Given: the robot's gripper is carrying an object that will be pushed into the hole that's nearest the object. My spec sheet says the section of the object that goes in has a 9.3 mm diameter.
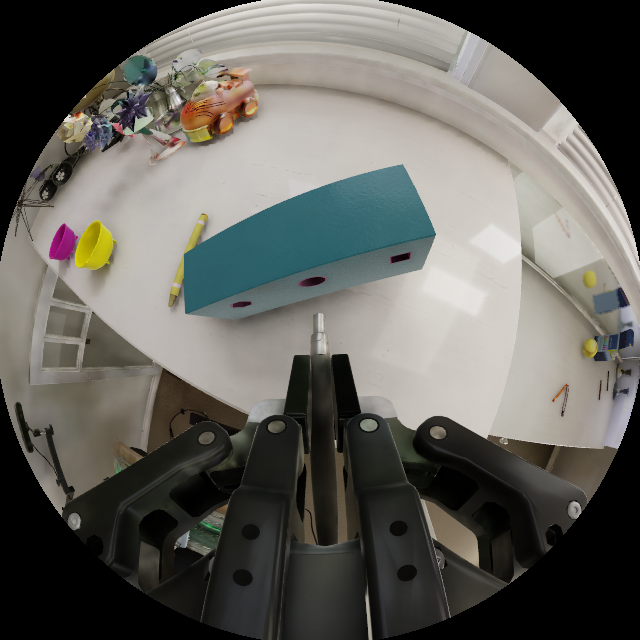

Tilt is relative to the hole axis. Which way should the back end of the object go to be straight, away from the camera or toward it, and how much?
Away from the camera, 18 degrees.
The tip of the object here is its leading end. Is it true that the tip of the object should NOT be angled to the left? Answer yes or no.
no
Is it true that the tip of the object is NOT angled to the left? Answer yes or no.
yes
